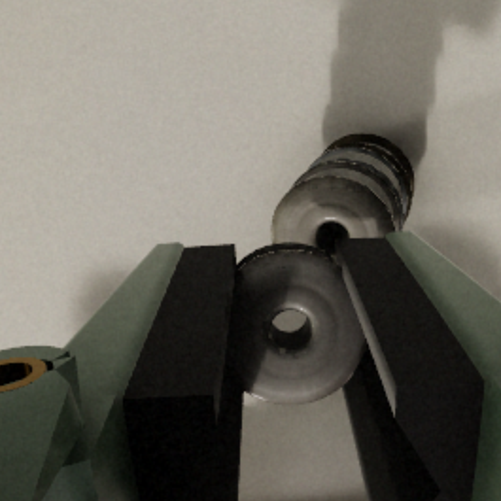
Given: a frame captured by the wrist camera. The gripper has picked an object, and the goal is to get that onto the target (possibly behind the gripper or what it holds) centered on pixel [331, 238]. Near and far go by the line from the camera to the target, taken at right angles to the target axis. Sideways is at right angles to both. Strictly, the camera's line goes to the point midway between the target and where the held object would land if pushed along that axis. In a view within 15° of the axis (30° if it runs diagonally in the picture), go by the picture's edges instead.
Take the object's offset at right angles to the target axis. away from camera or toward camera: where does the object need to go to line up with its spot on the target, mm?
toward camera, 7 mm
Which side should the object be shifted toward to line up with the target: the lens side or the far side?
the lens side
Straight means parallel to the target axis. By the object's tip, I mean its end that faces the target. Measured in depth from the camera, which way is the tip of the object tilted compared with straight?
Away from the camera
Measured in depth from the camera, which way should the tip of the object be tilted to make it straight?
Toward the camera
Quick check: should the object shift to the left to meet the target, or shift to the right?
It should shift to the right.
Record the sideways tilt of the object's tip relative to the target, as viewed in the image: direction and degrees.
Left, 7°
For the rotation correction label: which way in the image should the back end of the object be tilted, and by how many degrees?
Left, 7°
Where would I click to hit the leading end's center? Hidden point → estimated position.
(288, 313)
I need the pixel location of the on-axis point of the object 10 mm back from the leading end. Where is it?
(290, 327)
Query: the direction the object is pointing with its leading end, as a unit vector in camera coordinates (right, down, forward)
[0.03, -0.31, 0.95]
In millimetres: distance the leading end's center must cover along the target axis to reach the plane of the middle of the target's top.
18 mm
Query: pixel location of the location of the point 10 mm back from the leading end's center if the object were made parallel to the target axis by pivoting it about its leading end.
(272, 344)
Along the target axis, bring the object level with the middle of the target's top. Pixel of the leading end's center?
(312, 267)
